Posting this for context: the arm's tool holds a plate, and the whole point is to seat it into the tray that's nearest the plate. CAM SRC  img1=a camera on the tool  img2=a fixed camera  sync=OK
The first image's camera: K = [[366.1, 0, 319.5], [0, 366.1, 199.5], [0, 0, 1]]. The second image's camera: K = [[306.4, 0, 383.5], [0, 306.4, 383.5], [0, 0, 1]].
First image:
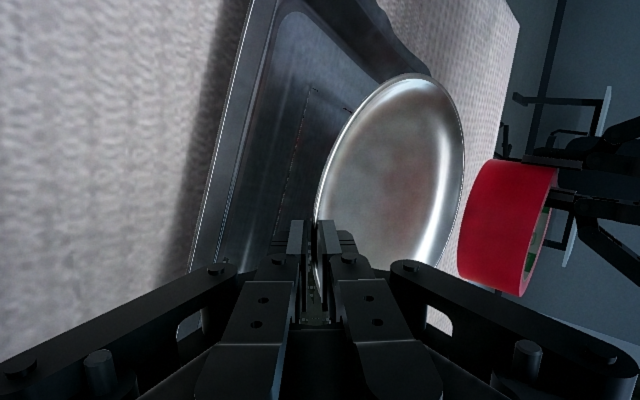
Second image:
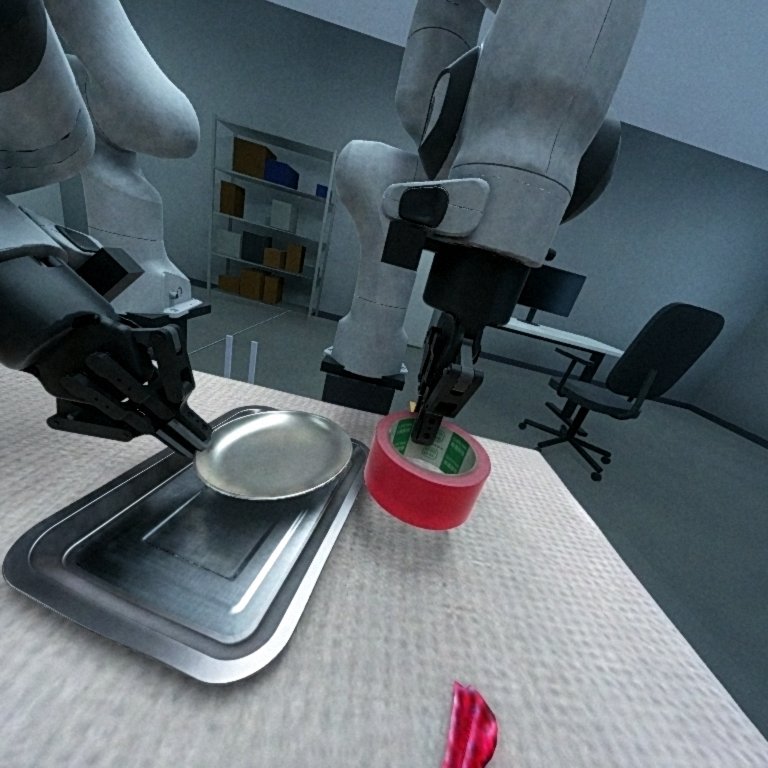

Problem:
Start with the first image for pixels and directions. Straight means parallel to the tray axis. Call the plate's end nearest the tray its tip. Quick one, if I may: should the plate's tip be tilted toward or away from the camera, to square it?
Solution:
Toward

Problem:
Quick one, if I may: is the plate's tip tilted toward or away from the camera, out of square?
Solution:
Away

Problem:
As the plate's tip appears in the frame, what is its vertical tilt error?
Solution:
Tip tilted up

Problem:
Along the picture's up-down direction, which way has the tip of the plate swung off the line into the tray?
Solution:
Upward

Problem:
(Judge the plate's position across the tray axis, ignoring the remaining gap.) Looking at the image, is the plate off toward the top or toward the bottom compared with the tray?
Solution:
It's off toward the top of the image.

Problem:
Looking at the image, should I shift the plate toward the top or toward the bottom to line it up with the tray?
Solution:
Shift it toward the bottom of the image.

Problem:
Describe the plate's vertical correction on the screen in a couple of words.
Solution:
Move it down

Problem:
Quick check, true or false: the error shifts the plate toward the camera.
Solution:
False

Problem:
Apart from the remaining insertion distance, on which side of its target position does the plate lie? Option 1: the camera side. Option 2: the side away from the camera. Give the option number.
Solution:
2

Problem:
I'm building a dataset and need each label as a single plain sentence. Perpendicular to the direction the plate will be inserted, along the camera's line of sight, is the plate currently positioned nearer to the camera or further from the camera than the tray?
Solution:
It is positioned further from the camera.
